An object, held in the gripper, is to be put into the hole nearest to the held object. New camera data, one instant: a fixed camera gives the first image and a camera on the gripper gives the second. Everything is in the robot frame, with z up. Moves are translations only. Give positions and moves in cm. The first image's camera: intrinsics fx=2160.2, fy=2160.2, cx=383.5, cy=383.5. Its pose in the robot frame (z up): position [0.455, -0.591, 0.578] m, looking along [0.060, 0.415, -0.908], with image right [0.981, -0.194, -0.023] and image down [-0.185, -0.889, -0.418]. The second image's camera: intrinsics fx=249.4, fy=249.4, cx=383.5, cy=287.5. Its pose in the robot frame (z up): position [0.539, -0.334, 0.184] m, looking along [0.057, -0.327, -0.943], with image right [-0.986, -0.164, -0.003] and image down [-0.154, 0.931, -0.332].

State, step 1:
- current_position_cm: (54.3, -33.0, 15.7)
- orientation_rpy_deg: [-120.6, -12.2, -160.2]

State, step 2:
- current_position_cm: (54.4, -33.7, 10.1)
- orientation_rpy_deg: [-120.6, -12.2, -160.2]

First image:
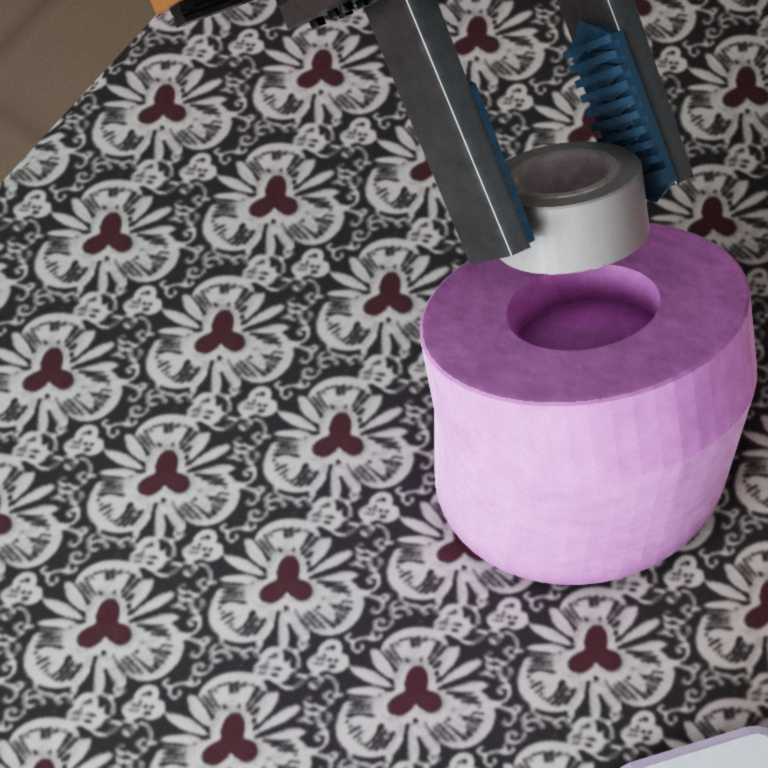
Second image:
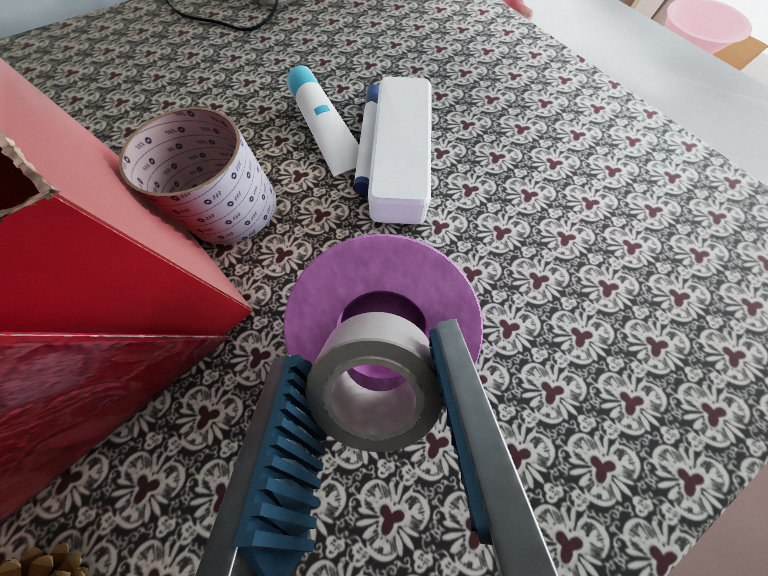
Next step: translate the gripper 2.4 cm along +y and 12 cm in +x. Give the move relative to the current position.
(12.0, 2.4, 0.0)

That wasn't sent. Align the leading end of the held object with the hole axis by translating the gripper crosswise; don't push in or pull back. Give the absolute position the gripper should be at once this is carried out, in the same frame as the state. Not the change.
(54.4, -33.9, 10.2)
